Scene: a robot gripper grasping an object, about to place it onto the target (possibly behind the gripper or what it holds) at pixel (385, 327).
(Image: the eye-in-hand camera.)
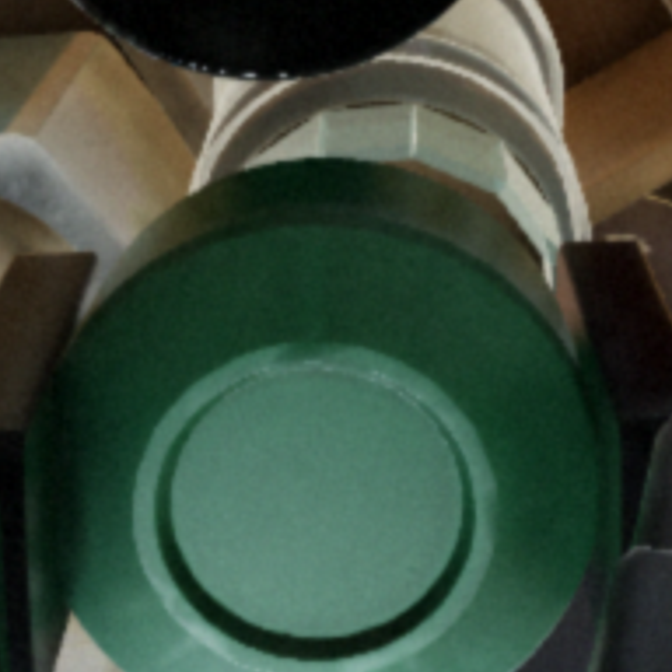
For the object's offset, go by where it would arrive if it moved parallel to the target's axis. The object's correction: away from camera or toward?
Away from the camera.
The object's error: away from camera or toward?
Toward the camera.
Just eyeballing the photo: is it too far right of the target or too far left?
It's too far left.
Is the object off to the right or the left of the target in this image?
The left
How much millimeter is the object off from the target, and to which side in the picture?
5 mm to the left
